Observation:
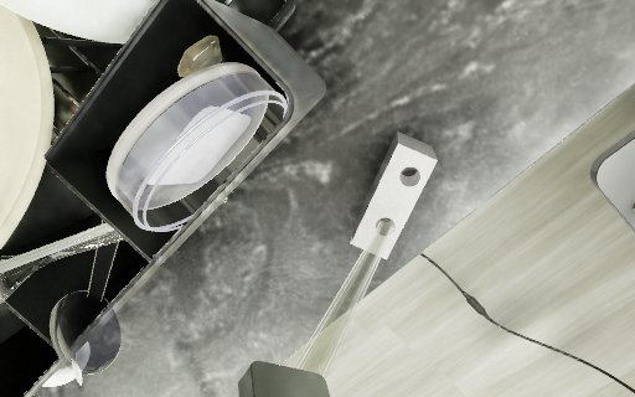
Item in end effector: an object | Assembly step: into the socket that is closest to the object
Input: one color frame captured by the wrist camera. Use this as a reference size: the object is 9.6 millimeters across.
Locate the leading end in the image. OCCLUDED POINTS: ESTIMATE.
x=386, y=227

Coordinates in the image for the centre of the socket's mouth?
x=385, y=226

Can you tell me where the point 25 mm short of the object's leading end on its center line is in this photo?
x=380, y=239

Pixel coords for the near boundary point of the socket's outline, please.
x=385, y=217

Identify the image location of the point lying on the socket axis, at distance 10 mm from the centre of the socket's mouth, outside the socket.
x=384, y=232

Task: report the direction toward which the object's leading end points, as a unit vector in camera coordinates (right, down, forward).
[0.29, -0.21, 0.93]

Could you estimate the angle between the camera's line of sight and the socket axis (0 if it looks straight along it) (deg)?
20.2°

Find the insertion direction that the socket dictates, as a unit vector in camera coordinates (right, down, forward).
[0.16, -0.28, 0.94]

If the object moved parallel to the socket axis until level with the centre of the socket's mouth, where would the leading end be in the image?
x=386, y=224

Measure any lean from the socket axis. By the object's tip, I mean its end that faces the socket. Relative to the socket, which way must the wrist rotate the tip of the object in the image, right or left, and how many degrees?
Left, 7.4 degrees

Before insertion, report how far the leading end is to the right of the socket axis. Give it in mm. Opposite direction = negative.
+0.8

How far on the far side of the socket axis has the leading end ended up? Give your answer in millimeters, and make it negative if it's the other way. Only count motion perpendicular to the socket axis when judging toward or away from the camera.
-1.7

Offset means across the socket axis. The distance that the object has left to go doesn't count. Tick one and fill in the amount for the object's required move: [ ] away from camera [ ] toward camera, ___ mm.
Away from camera, 1.7 mm

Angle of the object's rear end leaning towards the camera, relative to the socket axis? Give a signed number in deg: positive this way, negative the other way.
+4.1

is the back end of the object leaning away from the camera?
no

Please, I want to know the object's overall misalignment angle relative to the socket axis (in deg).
8.5°
